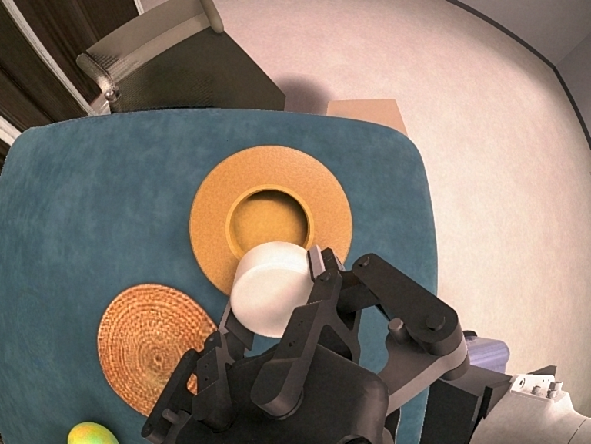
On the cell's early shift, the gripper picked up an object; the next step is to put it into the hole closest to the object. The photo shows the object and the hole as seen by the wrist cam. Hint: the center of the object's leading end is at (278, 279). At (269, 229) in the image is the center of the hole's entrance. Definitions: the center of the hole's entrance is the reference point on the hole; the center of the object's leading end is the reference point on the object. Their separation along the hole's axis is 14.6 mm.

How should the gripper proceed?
Tilt the object's tail end 17.7° up in the image, pivoting on its leading end. Shift the object 6.0 mm left and 30.7 mm up in the image. Then slide it straight in.
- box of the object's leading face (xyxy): [236, 241, 320, 310]
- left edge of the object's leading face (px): (236, 279)
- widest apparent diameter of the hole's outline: 81 px
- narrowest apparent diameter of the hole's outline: 80 px
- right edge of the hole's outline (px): (310, 229)
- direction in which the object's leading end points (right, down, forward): [-0.06, -0.37, 0.93]
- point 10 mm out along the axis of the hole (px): (268, 230)
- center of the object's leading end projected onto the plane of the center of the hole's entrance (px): (278, 273)
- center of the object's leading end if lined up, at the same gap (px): (268, 231)
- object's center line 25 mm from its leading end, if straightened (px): (277, 292)
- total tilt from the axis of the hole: 17.7°
